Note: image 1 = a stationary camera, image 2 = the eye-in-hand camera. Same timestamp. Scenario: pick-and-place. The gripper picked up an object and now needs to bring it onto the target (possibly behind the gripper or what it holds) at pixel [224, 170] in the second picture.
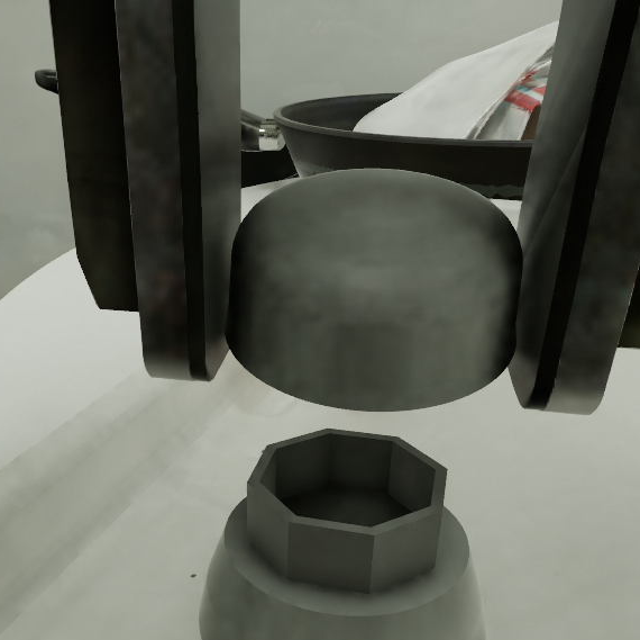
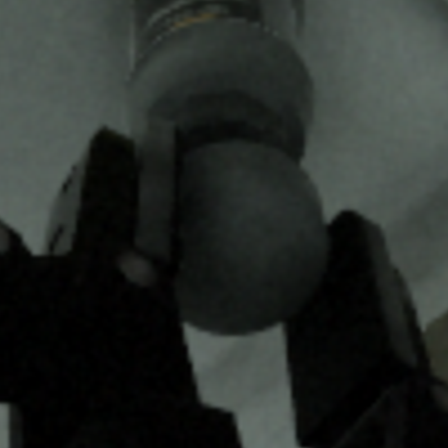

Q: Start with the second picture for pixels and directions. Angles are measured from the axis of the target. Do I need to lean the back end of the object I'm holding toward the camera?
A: No.
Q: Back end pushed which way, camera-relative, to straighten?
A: Away from the camera.
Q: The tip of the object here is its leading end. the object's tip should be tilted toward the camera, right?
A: yes
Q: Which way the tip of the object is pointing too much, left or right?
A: It points too much to the left.
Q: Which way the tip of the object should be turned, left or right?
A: It should be turned to the right.
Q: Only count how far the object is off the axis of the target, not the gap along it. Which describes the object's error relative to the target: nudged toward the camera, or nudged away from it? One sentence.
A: It's nudged toward the camera.
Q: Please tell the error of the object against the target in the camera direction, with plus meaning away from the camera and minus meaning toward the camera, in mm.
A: -2 mm
